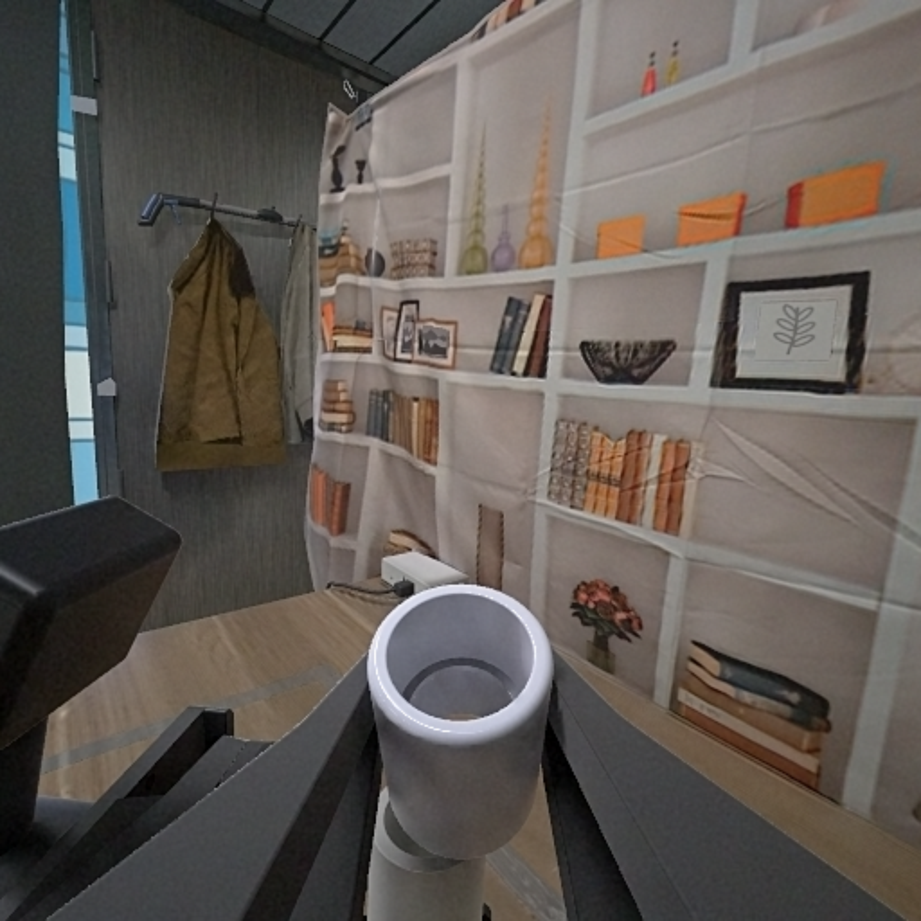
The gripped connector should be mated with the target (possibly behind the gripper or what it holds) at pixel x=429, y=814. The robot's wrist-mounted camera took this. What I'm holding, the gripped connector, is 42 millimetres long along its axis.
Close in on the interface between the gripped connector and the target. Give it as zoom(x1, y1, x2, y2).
zoom(150, 381, 690, 921)
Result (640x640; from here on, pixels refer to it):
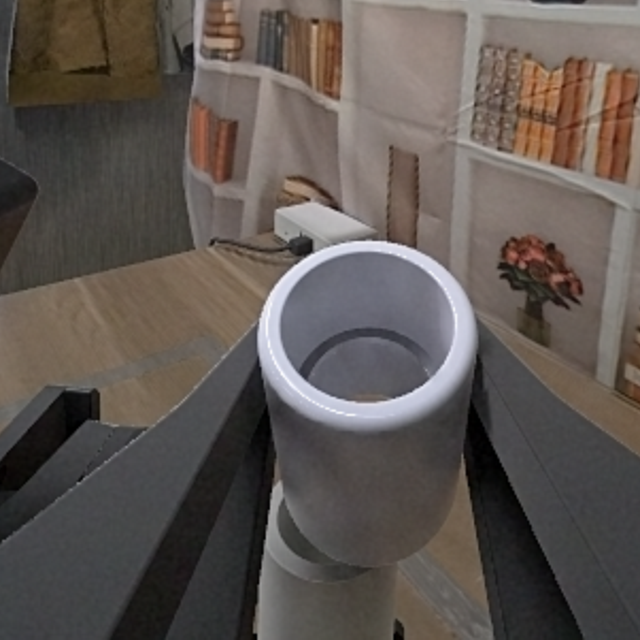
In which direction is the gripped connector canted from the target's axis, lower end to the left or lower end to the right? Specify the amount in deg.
3° right
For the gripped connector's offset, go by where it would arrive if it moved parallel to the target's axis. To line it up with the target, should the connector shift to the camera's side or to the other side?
the camera's side
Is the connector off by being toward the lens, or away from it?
Away from the lens, 3.0 mm.
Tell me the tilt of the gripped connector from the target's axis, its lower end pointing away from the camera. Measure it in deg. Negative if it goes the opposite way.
23
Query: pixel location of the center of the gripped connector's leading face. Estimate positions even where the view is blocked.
(369, 462)
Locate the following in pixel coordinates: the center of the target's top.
(330, 514)
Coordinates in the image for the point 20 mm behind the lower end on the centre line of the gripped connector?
(368, 401)
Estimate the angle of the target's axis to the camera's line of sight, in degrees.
46
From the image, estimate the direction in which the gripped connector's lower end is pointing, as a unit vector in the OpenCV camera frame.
[0.01, 0.85, 0.53]
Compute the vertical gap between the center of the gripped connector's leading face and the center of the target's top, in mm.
8.5
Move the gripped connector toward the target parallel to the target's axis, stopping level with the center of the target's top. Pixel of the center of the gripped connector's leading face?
(367, 502)
